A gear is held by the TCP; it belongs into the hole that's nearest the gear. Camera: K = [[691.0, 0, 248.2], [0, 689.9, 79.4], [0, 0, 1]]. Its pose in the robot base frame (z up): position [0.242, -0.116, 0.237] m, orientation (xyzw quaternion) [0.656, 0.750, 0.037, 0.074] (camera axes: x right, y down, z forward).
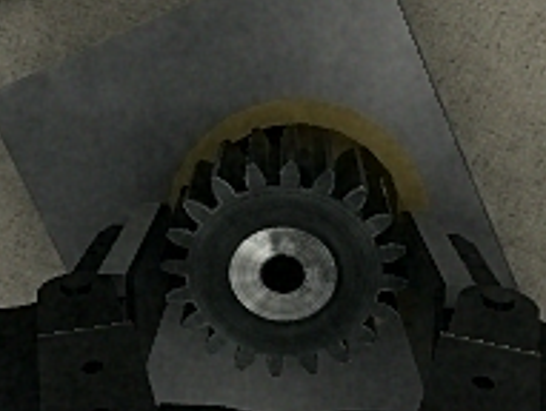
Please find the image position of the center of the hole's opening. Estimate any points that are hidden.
(297, 228)
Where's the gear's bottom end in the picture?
(283, 226)
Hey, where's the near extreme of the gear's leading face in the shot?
(284, 123)
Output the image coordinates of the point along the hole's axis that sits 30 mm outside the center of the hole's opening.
(298, 284)
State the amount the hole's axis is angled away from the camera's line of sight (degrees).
21
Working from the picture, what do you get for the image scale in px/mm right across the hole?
4.2
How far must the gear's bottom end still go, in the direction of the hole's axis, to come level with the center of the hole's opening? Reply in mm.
5 mm
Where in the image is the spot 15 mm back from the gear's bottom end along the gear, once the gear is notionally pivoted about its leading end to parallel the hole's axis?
(283, 252)
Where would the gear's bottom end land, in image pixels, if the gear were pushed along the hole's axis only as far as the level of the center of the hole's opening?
(284, 219)
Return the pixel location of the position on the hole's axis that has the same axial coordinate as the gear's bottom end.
(297, 235)
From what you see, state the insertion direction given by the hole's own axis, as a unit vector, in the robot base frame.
[0.00, 0.00, -1.00]
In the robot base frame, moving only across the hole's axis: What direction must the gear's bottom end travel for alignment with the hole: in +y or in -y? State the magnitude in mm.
3 mm +y
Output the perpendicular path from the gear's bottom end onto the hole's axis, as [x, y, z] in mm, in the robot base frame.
[1.8, 3.4, 0.0]
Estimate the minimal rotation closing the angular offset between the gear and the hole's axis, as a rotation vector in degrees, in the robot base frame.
[1, -8, 0]
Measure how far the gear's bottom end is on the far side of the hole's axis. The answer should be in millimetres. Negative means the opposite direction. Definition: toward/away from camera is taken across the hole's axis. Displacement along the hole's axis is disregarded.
-2
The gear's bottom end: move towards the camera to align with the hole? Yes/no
No
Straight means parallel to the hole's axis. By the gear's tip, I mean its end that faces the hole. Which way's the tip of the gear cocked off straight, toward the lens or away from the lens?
Toward
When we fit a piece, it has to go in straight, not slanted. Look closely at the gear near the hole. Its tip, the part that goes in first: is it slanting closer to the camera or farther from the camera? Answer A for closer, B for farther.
A
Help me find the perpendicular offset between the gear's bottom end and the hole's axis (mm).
4
